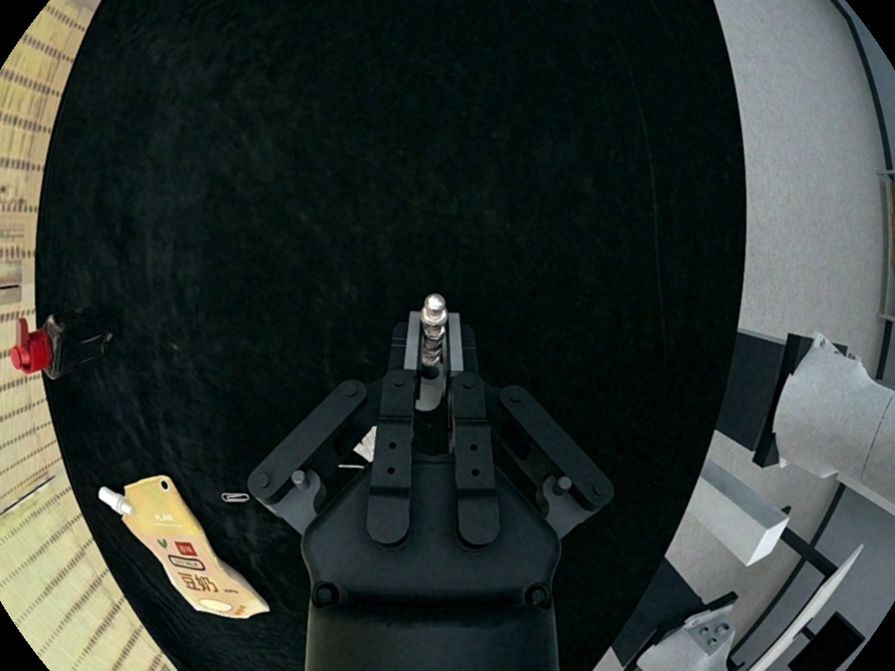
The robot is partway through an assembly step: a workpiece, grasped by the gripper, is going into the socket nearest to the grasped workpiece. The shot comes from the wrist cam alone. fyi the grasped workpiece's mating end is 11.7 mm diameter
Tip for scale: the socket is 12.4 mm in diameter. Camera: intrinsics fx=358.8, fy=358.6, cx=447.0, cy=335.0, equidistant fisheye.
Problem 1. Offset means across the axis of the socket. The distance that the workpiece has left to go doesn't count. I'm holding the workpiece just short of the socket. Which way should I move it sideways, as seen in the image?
Right.

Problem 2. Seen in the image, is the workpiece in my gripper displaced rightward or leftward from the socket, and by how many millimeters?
Leftward, 0.9 mm

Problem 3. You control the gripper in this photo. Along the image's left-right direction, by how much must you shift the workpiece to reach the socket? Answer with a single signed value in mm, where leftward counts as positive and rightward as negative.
-0.9 mm

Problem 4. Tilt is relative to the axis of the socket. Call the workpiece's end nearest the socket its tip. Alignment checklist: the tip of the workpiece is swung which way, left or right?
right

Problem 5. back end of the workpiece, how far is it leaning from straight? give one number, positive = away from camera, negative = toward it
-25°

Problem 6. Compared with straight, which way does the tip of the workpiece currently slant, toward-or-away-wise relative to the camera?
Away from the camera

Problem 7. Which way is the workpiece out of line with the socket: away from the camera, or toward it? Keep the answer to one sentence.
It is out of line away from the camera.

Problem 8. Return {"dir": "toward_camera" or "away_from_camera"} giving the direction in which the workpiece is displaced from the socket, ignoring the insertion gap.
{"dir": "away_from_camera"}

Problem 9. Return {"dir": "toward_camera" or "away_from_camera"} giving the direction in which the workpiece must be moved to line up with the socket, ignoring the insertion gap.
{"dir": "toward_camera"}
